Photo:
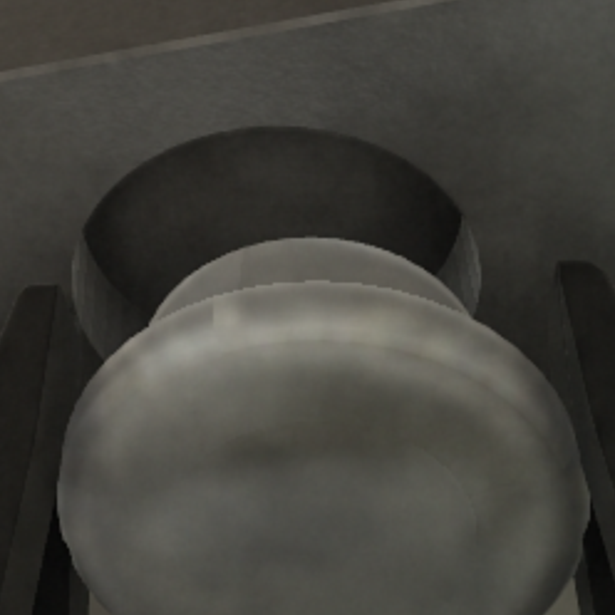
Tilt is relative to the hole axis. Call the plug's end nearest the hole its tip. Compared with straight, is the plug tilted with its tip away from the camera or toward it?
It's tilted with its tip away from the camera.
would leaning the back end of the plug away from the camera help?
yes
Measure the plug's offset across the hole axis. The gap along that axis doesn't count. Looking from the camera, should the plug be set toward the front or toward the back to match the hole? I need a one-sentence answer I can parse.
It should be set toward the front.
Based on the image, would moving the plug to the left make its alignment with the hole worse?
No
